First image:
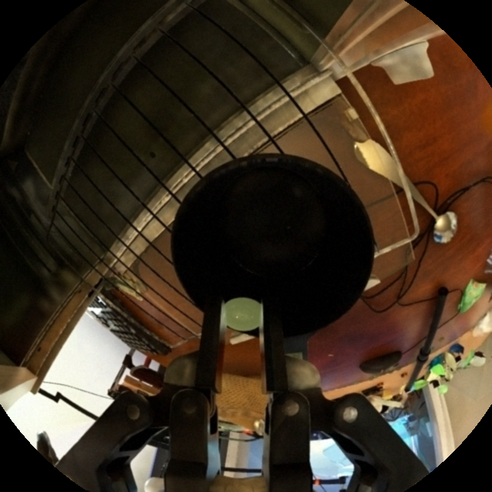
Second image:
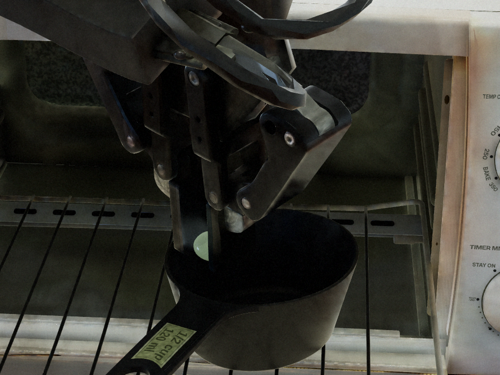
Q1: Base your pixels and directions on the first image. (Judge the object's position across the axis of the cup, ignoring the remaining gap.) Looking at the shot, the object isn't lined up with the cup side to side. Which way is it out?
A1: Left
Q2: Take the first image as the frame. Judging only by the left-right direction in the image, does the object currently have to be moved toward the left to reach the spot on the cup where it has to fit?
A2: No
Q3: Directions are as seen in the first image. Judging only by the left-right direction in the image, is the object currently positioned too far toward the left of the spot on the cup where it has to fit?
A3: Yes
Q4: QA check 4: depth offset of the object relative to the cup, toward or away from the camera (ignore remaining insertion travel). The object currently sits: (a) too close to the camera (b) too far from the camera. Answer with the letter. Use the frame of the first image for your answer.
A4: b
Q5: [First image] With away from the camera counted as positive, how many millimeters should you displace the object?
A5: -17.5 mm
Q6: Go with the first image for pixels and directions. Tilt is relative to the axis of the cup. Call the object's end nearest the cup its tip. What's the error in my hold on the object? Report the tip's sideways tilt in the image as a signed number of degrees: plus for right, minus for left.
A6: -5°
